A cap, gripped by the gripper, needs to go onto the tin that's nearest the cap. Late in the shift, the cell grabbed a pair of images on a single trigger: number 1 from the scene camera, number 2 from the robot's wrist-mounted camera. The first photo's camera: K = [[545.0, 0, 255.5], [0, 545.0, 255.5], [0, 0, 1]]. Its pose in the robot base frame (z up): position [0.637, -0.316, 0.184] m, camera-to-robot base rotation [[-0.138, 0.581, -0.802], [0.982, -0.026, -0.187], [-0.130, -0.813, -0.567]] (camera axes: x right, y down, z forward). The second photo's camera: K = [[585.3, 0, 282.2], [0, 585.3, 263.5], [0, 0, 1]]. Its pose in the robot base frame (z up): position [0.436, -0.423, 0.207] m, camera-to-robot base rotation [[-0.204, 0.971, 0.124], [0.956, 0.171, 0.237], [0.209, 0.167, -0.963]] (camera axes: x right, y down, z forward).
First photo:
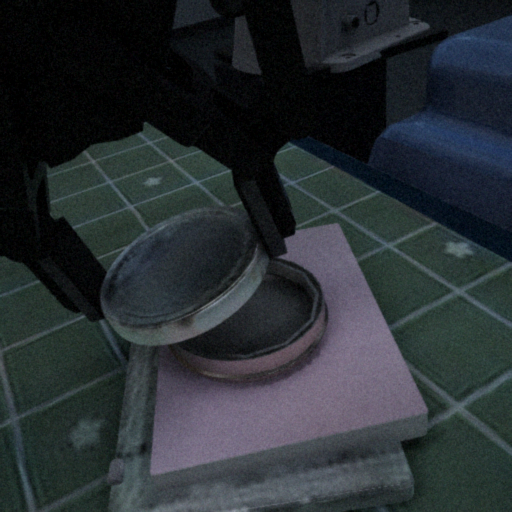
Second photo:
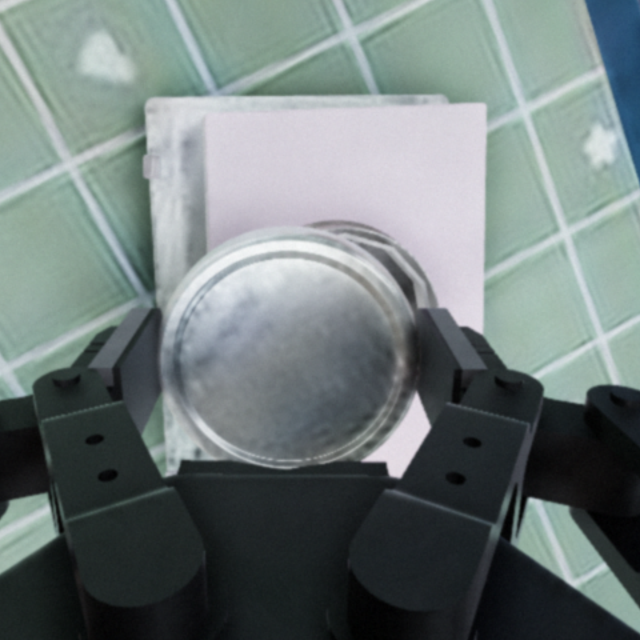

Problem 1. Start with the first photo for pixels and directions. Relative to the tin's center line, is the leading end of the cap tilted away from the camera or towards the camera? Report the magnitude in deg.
away, 2 deg
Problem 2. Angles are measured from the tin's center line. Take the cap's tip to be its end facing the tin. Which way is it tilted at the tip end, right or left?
right
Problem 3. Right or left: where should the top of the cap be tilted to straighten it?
right
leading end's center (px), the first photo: [188, 277]
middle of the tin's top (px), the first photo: [243, 302]
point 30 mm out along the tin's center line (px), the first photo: [231, 239]
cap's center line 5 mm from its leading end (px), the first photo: [182, 267]
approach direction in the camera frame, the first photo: [0.13, 0.81, 0.57]
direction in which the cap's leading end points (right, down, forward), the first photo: [0.35, 0.72, 0.59]
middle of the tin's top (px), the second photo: [340, 334]
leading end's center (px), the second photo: [288, 350]
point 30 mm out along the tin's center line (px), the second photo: [377, 369]
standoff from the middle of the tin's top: 15.3 mm
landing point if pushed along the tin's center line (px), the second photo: [277, 334]
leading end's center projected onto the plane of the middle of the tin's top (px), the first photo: [195, 307]
